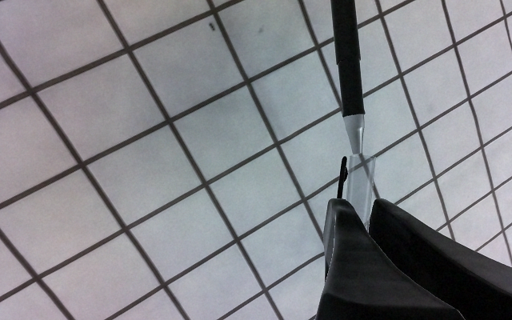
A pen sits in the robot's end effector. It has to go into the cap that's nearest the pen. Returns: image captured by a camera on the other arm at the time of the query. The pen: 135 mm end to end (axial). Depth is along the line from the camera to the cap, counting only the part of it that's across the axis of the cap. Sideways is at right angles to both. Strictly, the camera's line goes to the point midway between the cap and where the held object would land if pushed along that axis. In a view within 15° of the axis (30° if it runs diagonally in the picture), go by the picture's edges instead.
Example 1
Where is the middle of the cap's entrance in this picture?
(362, 156)
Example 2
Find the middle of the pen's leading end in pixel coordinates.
(357, 154)
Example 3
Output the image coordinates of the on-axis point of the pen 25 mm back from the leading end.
(351, 91)
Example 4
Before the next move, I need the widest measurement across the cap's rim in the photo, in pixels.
25
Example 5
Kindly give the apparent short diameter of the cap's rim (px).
3
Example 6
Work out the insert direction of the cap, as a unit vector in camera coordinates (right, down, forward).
[-0.04, 0.99, 0.15]
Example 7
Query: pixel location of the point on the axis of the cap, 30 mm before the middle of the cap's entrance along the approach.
(369, 77)
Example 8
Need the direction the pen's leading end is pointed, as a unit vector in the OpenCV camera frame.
[0.10, 1.00, 0.00]
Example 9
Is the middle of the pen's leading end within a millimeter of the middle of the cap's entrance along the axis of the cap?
Yes
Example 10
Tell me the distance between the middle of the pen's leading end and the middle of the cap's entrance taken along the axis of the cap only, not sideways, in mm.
1
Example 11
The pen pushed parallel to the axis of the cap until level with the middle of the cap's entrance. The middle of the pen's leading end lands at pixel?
(357, 155)
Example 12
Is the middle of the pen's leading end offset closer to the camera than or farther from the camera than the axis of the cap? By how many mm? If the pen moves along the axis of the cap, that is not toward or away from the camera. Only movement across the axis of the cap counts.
Can't tell exactly from this view: probably between 8 mm closer and 7 mm farther. I'd look again from closer, or from another side.
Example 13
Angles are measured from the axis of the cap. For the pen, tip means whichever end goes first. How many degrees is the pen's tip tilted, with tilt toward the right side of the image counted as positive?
10°
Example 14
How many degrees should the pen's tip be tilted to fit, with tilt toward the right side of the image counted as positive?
-10°
